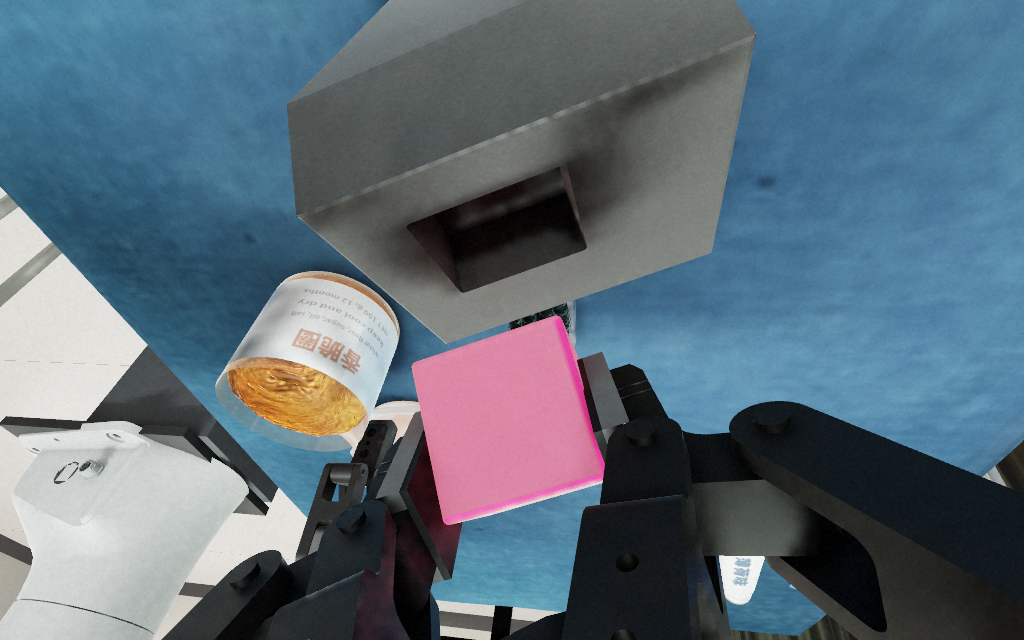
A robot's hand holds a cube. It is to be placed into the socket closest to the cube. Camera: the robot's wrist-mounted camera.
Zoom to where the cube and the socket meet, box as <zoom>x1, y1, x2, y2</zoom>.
<zoom>190, 10, 720, 540</zoom>
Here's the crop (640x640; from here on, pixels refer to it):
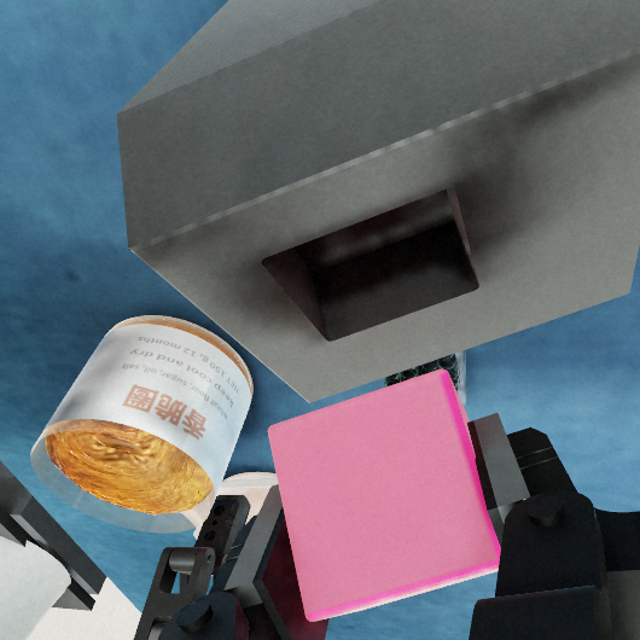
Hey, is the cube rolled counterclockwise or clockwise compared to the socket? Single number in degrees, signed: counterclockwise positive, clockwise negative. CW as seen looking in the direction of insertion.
-1
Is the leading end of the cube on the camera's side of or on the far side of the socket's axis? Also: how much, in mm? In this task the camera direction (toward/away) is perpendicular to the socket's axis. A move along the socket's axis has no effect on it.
7.7 mm to the far side
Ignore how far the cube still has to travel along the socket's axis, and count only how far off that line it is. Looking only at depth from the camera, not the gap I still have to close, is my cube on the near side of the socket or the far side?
It's on the far side.
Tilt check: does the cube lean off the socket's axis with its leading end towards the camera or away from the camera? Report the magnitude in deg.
4° towards
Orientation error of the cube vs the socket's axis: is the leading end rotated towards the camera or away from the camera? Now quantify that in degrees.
4° towards
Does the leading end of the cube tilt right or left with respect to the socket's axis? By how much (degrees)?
1° left
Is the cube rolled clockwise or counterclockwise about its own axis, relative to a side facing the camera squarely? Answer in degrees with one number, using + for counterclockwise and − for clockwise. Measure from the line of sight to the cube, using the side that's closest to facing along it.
10
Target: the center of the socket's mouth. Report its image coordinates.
[381, 276]
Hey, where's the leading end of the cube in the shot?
[376, 418]
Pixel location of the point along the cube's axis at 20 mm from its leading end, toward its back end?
[401, 510]
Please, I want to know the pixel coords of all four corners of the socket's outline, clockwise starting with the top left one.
[258, 260], [454, 185], [479, 288], [328, 342]
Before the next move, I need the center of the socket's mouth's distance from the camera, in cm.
13.8 cm
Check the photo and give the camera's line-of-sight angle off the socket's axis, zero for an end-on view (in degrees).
57
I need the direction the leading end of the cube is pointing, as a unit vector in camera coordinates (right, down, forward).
[-0.26, -0.90, 0.34]
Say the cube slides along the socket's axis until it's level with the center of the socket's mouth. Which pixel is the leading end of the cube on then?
[347, 304]
